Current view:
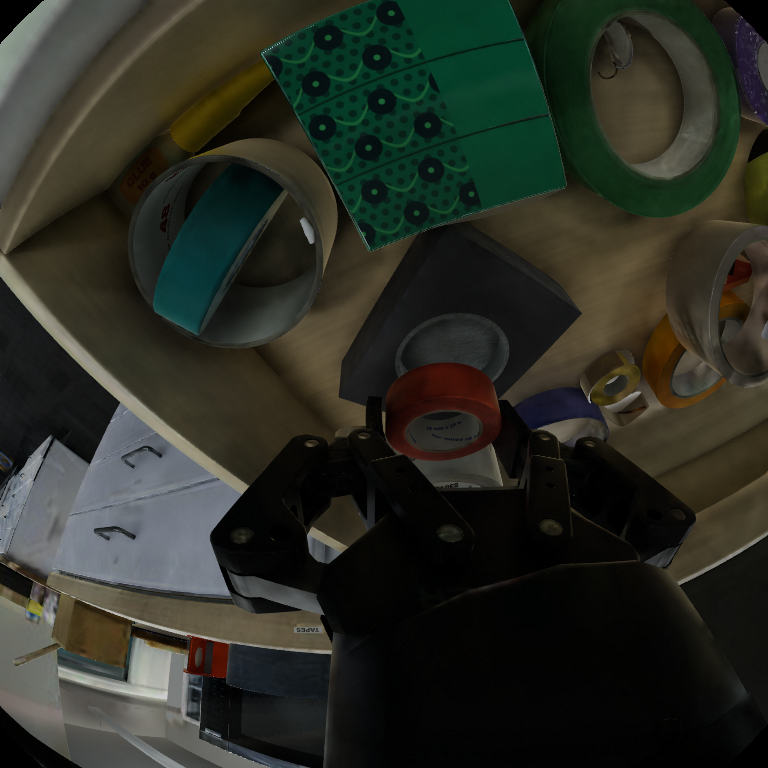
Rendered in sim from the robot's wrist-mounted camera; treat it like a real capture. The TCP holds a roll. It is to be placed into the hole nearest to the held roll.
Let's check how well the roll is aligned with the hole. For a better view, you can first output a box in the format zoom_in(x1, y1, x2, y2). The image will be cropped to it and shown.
zoom_in(350, 280, 570, 500)
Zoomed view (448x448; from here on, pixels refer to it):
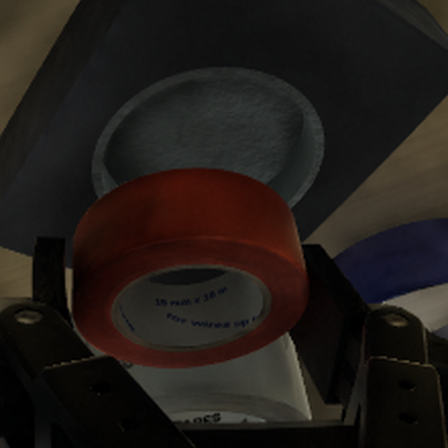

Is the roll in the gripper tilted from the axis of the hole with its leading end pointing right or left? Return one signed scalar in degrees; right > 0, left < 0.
3.4

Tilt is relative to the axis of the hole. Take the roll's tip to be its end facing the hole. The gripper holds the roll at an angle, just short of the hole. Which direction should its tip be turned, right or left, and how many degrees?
Left, 3.4 degrees

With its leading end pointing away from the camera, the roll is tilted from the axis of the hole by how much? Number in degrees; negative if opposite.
-2.9

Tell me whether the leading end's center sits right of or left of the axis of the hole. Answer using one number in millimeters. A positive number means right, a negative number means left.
-10

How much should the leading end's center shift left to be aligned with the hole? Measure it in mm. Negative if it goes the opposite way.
-10

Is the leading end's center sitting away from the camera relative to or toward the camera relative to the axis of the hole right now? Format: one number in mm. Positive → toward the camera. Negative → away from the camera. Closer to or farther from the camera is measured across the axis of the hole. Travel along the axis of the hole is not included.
-6

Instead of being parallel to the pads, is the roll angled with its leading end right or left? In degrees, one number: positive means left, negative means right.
-0.3
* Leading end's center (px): (184, 245)
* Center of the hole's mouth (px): (210, 165)
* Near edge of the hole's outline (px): (192, 78)
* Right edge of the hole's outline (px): (315, 143)
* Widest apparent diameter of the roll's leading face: 224 px
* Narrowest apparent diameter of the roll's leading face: 138 px
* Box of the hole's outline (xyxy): [101, 75, 314, 239]
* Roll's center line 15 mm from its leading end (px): (190, 297)
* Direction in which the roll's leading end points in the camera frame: [0.02, -0.76, 0.66]
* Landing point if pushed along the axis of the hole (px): (174, 191)
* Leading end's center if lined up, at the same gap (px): (223, 219)
